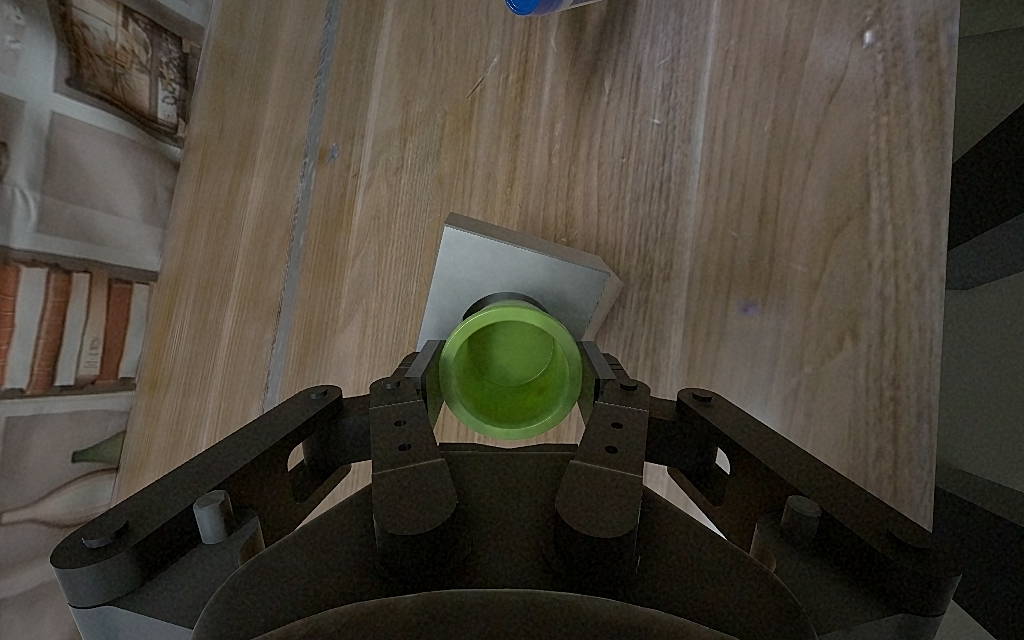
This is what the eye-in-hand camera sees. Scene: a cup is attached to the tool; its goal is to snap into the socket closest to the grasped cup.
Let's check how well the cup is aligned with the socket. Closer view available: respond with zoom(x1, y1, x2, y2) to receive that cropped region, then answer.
zoom(410, 240, 630, 460)
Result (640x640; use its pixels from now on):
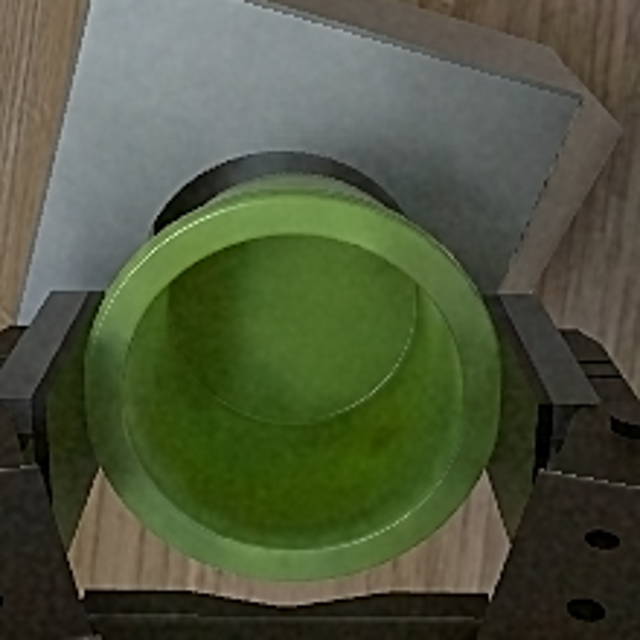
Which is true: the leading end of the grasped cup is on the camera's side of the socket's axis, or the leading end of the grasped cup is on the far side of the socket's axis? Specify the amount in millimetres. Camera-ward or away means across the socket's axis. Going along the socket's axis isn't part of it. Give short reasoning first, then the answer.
Leading end at (293, 301), socket at (281, 282)
Gap along the axis ≈ 6.2 mm
Pushed straight in, it lands at (293, 282)
Its miss has a component of 0.3 px away from the camera
Scale that way ≈ 5.64 px/mm
Offset = 0.3 / 5.64 = 0.1 mm
Final answer: 0.1 mm to the far side
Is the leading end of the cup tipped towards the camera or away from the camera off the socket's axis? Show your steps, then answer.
Leading end at (293, 301)
30 mm back along its center line: (293, 383)
If it were straight, that would be at (297, 418)
The difference has a component of 33.1 px towards the camera
At about 6.57 px/mm, that's 33.1 / 6.57 = 5.0 mm
Its rear end leans asin(5.0 / 30) = 10° that way, so its leading end points away from the camera
Final answer: Away
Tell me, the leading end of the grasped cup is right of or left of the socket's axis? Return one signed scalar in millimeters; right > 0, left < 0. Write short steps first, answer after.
Leading end at (293, 301), socket at (281, 282)
Gap along the axis ≈ 6.2 mm
Pushed straight in, it lands at (293, 282)
Its miss has a component of 11.4 px right
Scale that way ≈ 6.42 px/mm
Offset = 11.4 / 6.42 = 1.8 mm
Final answer: +1.8
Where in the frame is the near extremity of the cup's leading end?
(291, 171)
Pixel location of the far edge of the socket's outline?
(285, 399)
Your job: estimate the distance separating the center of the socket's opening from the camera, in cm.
17.9 cm
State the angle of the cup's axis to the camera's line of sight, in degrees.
20
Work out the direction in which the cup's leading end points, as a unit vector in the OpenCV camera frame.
[0.00, -0.28, 0.96]
